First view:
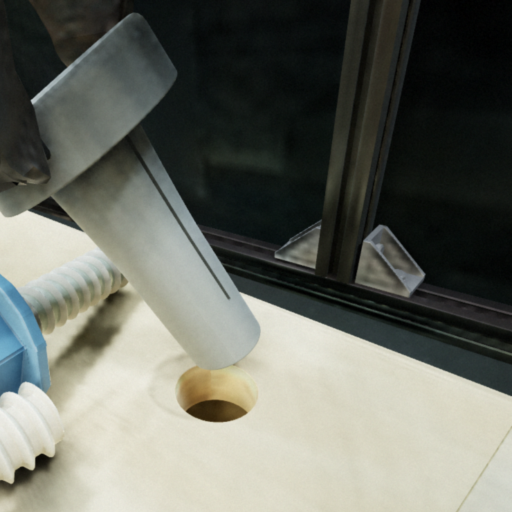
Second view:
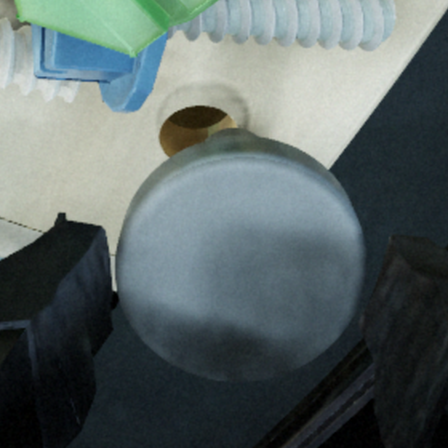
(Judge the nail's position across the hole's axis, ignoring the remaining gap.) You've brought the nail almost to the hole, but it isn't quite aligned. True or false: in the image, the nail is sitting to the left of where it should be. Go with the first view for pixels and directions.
False
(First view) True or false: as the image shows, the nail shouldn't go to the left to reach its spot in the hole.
False
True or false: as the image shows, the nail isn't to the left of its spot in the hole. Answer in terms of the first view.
True
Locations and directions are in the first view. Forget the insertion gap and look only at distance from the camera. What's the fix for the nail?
Move it toward the camera.
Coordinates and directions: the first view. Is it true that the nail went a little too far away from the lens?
Yes
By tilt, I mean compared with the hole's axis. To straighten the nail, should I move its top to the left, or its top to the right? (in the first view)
Top to the right
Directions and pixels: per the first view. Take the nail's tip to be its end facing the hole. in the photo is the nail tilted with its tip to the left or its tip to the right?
right
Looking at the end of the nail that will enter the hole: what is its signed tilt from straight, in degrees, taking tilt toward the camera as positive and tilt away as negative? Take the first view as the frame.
2°
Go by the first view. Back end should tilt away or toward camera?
toward
